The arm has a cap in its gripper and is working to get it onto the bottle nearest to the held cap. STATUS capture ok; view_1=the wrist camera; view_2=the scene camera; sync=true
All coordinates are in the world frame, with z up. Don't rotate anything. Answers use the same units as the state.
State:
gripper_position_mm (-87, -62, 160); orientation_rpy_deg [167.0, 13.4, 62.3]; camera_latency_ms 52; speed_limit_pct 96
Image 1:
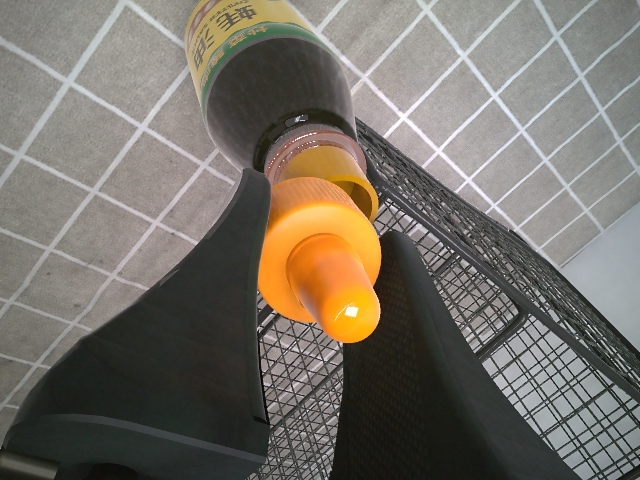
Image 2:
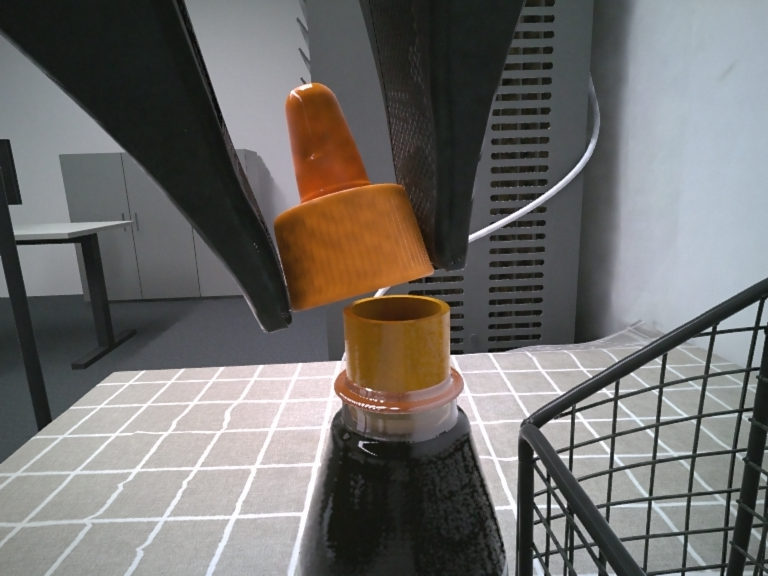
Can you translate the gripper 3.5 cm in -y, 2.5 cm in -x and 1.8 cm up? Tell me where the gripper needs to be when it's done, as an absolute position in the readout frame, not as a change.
(-112, -97, 178)
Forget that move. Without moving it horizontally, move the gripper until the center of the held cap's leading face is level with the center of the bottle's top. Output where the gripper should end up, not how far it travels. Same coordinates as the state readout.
(-87, -62, 154)
